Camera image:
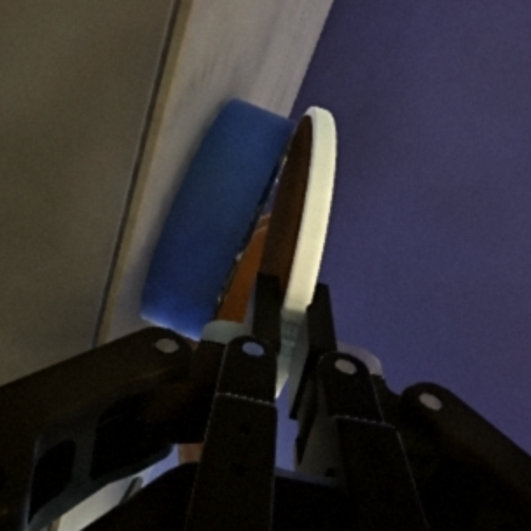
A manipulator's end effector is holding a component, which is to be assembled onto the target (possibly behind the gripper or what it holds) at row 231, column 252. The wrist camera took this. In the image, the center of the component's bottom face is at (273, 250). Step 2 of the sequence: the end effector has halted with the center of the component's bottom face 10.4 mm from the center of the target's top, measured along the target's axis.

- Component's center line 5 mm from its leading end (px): (287, 253)
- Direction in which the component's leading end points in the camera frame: [-0.97, -0.22, -0.07]
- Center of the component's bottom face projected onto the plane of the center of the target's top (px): (246, 239)
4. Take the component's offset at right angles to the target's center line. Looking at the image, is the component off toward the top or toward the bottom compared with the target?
It's off toward the bottom of the image.
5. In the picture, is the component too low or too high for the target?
It's too low in the picture.
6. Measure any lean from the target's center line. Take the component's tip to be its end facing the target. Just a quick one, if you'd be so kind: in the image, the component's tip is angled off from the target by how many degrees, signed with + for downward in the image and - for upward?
+10°
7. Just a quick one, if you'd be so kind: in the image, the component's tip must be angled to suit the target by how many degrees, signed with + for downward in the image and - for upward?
-10°
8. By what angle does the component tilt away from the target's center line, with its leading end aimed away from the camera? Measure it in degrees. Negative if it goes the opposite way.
-5
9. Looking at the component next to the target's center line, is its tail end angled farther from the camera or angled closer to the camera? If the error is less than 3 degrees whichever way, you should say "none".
Farther
